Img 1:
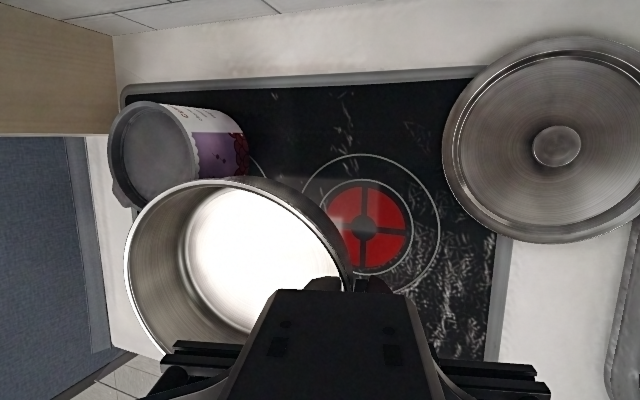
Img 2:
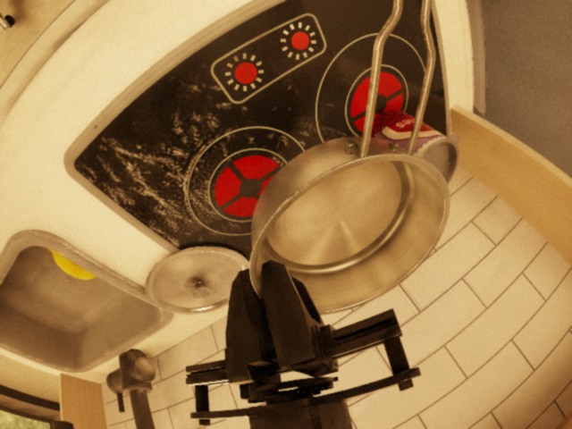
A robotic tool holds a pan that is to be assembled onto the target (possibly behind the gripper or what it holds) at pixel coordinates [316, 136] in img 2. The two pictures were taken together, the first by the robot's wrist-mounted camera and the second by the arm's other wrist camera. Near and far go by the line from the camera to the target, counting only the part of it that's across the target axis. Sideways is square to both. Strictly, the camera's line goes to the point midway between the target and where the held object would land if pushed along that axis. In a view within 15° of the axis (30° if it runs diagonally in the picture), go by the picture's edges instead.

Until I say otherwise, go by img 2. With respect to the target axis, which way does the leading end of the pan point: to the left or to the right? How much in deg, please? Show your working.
Leading end at (337, 214)
30 mm back along its center line: (362, 256)
If it were straight, that would be at (370, 255)
The difference has a component of 6.4 px to the left
At about 2.24 px/mm, that's 6.4 / 2.24 = 2.9 mm
Its tail end leans asin(2.9 / 30) = 6° that way, so its leading end points to the right
=> 6 deg right
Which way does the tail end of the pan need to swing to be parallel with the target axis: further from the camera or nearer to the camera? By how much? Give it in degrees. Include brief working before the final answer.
Leading end at (337, 214)
30 mm back along its center line: (362, 256)
If it were straight, that would be at (370, 255)
The difference has a component of 3.9 px nearer to the camera
At about 1.02 px/mm, that's 3.9 / 1.02 = 3.8 mm
Its tail end leans asin(3.8 / 30) = 7° that way, so its leading end points further from the camera
=> 7 deg further
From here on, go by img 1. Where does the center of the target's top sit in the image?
(279, 226)
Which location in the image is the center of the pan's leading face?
(260, 266)
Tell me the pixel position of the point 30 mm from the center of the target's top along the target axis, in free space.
(256, 238)
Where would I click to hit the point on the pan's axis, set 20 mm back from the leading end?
(241, 288)
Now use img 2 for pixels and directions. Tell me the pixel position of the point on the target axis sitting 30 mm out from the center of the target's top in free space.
(339, 156)
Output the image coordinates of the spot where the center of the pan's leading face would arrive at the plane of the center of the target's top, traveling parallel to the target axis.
(288, 155)
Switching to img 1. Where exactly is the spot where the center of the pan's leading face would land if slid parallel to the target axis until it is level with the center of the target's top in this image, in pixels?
(312, 229)
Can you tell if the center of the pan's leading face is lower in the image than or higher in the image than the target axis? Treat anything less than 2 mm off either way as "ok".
lower
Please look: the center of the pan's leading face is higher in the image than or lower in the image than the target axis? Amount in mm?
13.4 mm lower
